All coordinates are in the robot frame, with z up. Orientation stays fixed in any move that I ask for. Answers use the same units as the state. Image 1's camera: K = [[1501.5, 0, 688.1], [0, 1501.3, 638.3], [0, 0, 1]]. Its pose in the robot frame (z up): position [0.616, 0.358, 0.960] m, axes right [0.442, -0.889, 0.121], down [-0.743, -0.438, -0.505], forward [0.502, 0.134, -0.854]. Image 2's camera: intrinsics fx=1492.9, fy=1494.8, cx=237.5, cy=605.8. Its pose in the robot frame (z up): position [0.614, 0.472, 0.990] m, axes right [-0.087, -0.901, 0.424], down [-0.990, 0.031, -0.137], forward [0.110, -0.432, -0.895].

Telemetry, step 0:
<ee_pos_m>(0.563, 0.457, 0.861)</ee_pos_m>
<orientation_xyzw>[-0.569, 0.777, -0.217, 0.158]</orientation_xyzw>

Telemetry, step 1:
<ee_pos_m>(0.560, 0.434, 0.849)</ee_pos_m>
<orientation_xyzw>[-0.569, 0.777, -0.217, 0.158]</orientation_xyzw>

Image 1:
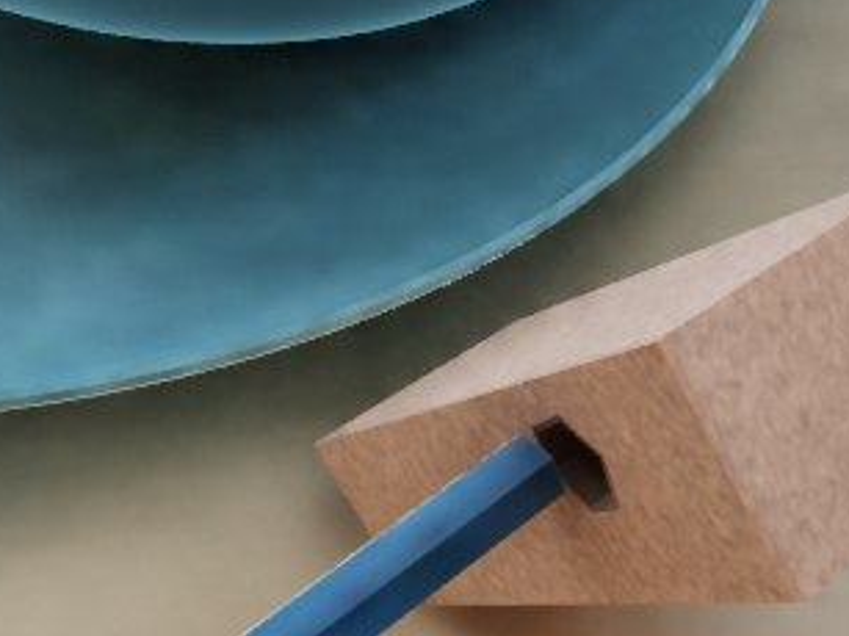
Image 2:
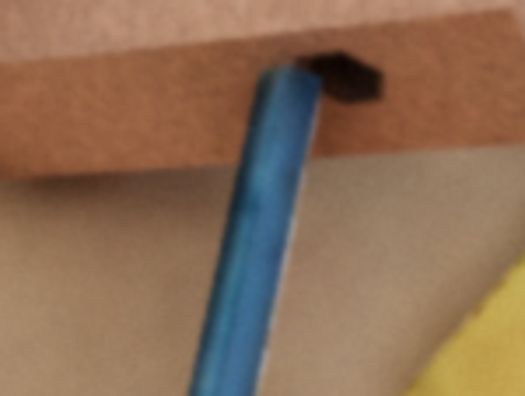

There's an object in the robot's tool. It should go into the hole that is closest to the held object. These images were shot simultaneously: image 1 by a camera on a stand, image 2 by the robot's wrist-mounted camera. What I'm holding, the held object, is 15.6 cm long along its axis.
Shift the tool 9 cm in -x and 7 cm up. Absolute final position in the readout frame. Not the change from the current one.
(0.470, 0.434, 0.919)
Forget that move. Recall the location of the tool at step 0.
(0.563, 0.457, 0.861)
